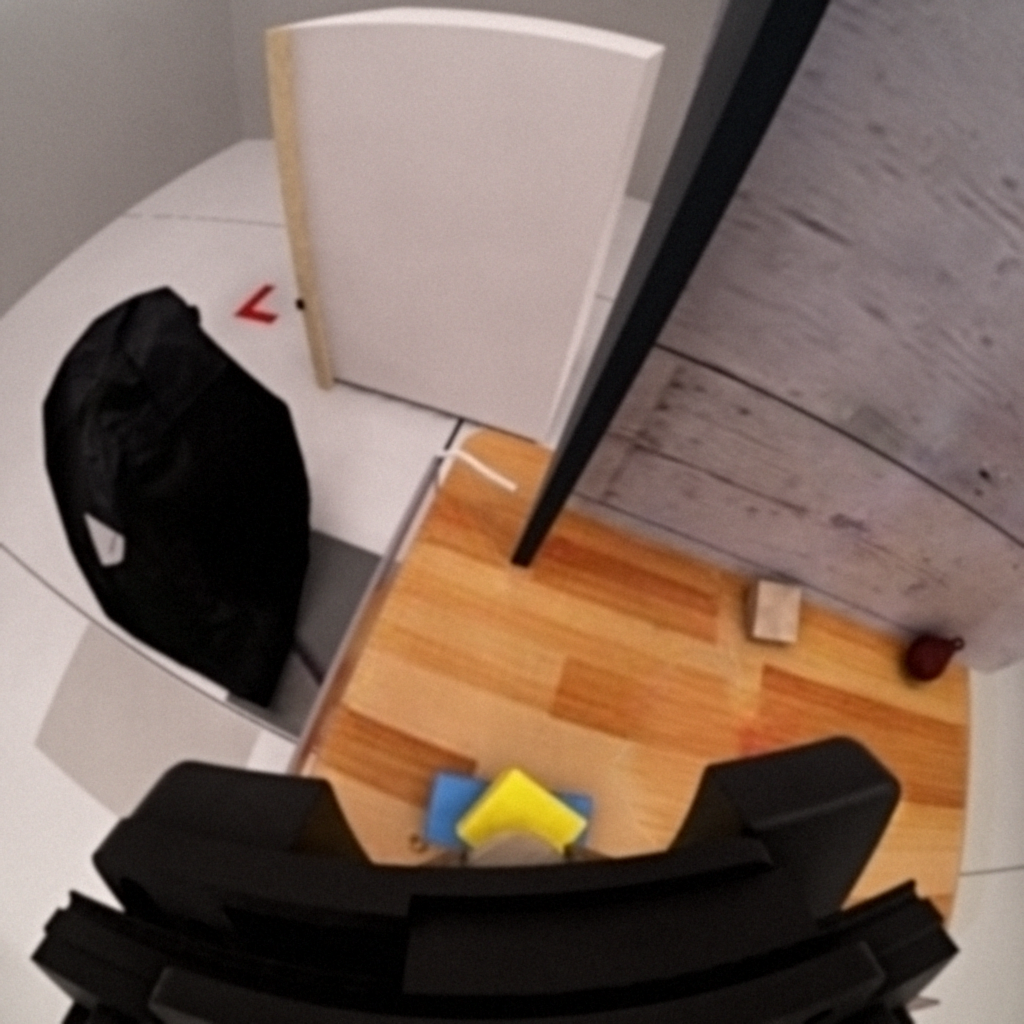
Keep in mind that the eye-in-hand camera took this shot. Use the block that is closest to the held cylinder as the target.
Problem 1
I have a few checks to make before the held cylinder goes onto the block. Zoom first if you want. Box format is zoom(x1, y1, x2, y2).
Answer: zoom(340, 664, 700, 1024)
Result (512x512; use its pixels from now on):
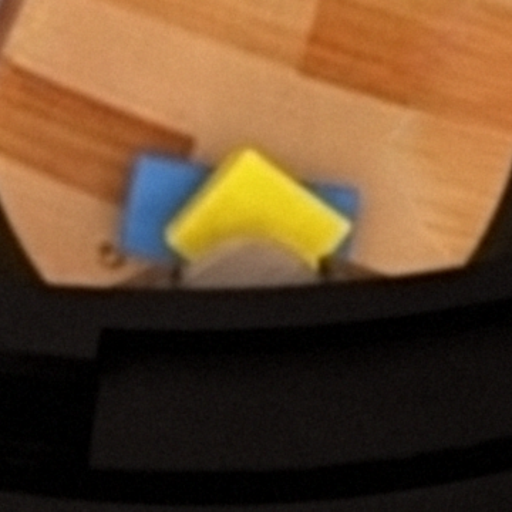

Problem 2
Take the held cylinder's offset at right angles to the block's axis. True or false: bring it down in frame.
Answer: False

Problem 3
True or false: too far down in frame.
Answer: True

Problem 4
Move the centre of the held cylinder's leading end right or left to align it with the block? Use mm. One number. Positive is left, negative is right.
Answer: -3.5

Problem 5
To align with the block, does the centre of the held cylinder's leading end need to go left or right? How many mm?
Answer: 3.5 mm right

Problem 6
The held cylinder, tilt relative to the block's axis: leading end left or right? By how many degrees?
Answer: 7° right

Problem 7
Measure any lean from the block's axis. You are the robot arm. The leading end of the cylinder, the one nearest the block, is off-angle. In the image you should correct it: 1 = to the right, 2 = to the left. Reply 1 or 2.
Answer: 2

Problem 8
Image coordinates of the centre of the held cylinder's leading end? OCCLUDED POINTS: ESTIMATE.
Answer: [250, 296]

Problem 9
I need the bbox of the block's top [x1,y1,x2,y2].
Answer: [165, 146, 354, 322]

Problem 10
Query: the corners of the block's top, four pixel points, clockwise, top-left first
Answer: [248, 146], [354, 224], [275, 322], [165, 242]

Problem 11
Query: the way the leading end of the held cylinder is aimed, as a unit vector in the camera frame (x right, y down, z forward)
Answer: [0.00, 0.53, 0.85]

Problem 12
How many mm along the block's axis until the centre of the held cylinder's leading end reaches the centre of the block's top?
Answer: Hard to tell when looking along the axis: roughly 0 to 17 mm. A look from the side would settle it.

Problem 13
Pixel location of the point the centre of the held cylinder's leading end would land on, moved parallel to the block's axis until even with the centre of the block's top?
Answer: [246, 292]

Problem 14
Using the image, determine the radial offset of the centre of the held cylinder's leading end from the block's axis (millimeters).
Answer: 14.6
